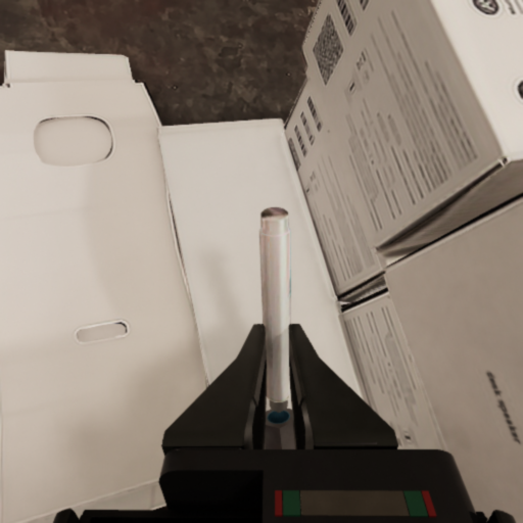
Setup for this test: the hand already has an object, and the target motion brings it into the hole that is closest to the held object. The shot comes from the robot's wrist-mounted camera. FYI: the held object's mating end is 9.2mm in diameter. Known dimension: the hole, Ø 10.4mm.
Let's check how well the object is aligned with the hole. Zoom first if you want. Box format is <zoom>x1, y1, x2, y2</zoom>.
<zoom>230, 350, 340, 460</zoom>
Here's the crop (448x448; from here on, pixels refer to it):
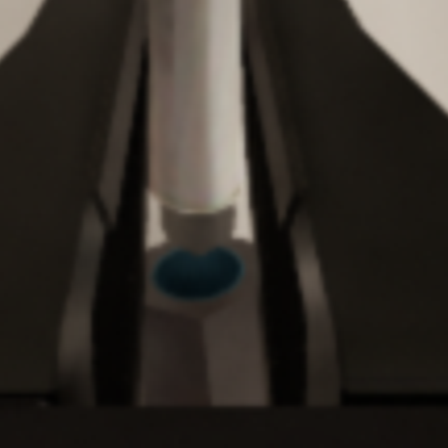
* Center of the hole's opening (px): x=197, y=271
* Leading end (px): x=198, y=252
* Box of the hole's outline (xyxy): [155, 246, 240, 298]
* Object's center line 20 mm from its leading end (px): x=196, y=130
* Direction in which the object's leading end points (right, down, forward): [0.04, 0.89, 0.45]
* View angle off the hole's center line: 56 degrees

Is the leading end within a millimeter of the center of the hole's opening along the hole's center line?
Yes
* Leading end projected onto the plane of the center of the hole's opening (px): x=199, y=256

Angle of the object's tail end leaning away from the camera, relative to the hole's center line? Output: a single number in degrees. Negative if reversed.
-15

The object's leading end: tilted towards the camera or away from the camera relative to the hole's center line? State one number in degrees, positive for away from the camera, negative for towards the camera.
+15

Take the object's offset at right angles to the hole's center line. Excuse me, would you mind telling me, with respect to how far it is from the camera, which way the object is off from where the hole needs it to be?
Too far from the camera

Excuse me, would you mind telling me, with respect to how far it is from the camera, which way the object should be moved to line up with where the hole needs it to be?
Nearer the camera
